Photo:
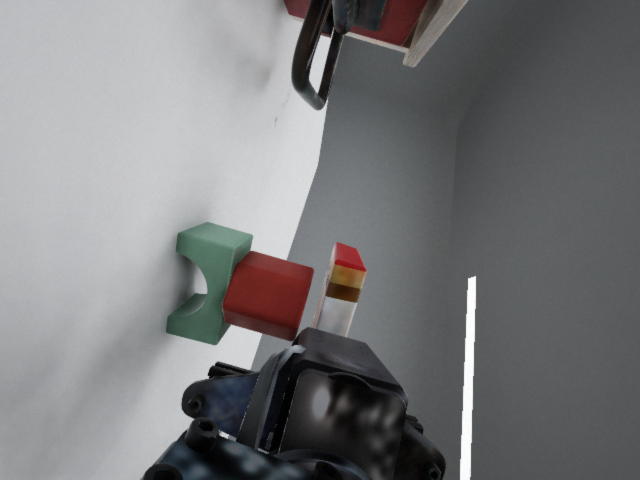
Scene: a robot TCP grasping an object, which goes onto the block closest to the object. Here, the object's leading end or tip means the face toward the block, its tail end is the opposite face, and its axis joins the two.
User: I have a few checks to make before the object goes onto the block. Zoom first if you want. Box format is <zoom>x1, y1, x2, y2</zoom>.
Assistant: <zoom>240, 200, 450, 410</zoom>
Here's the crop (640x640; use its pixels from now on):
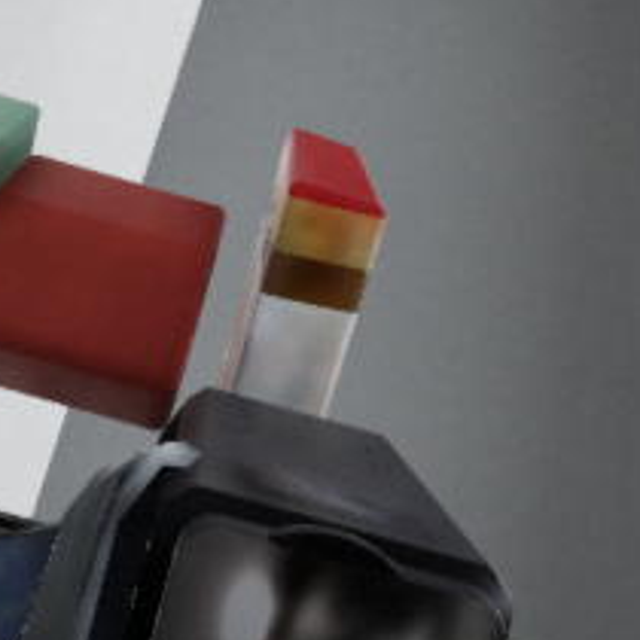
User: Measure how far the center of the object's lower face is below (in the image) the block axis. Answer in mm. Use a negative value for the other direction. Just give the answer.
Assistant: 0.2
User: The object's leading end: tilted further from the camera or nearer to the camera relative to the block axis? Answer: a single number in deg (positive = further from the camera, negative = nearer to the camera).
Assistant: 1
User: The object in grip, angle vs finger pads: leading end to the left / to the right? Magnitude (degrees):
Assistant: 89° left
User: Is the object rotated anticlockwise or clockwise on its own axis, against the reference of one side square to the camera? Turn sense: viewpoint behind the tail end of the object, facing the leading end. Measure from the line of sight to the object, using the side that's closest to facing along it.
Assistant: Anticlockwise
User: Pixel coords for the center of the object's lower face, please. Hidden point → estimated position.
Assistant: (237,328)
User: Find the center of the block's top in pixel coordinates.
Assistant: (198,315)
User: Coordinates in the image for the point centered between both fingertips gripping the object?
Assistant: (222,531)
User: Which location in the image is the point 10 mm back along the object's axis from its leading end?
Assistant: (286,341)
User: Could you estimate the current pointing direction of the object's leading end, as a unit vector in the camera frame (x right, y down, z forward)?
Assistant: [-0.96, -0.26, 0.01]
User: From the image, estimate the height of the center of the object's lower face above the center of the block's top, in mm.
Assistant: 8.2
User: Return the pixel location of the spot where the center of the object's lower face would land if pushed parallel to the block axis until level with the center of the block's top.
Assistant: (197,316)
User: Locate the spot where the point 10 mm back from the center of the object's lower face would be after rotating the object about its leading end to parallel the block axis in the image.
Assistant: (286,342)
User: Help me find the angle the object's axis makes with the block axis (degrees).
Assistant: 1
